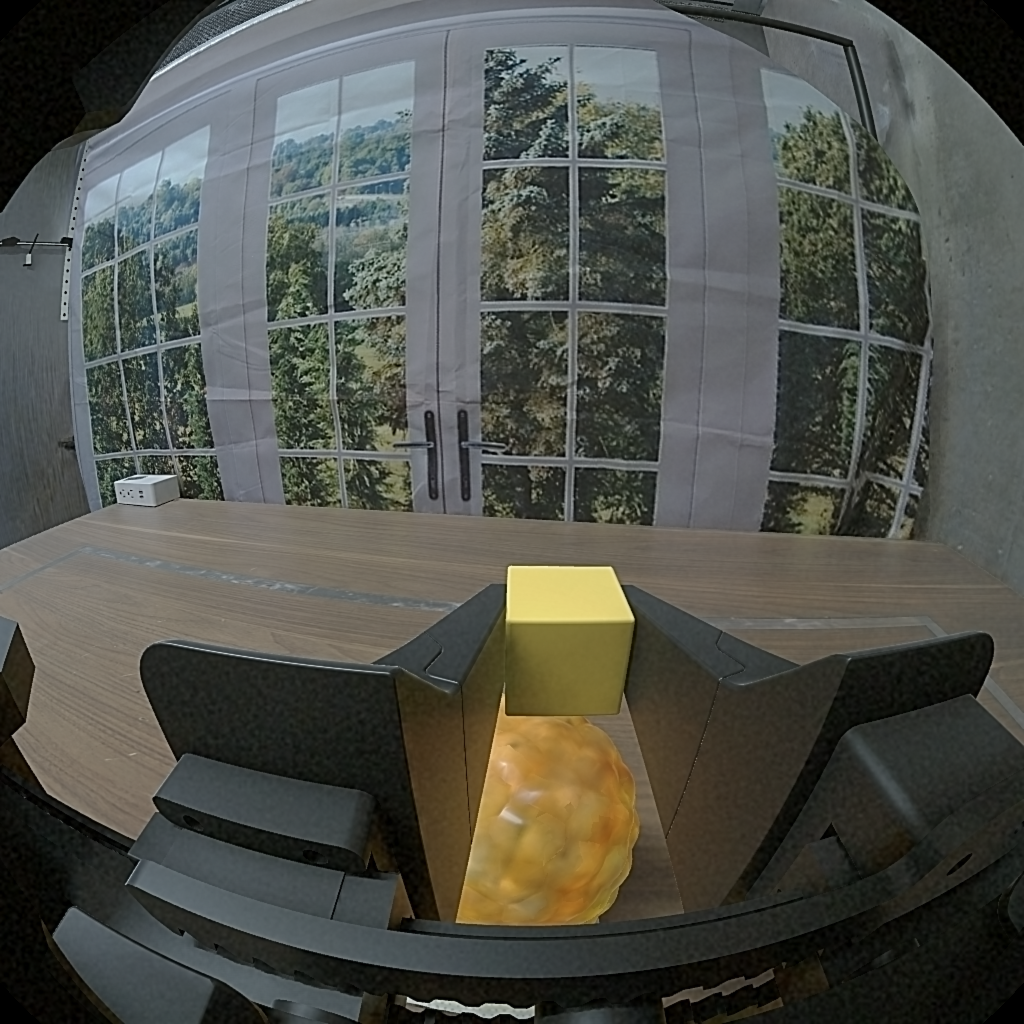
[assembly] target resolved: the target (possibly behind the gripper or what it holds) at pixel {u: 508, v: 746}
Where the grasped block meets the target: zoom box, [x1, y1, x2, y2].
[440, 560, 680, 800]
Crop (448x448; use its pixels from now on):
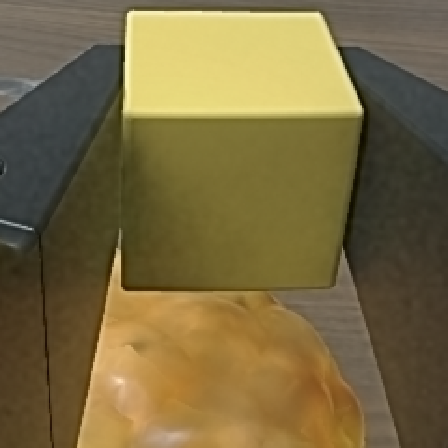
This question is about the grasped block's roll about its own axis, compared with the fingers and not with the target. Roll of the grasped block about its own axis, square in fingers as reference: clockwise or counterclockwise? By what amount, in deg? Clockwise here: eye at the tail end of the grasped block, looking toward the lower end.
0.5° counterclockwise
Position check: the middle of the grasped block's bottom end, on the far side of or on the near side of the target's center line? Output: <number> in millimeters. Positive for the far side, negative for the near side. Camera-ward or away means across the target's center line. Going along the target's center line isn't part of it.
0
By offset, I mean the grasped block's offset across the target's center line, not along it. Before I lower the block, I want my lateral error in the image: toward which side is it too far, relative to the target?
The right.
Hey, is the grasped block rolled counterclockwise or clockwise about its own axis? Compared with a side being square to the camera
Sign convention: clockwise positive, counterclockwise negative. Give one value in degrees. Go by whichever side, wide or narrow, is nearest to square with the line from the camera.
-7.2
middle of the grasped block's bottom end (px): x=221, y=228
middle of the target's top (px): x=127, y=348
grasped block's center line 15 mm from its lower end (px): x=229, y=128
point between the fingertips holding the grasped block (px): x=210, y=86
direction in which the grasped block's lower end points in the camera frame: [-0.01, 0.95, 0.31]
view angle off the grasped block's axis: 51.7°
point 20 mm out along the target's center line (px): x=127, y=238
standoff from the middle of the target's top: 22 mm
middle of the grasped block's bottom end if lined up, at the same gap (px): x=127, y=224
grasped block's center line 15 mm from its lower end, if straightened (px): x=228, y=126
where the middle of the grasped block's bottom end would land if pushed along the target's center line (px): x=212, y=352
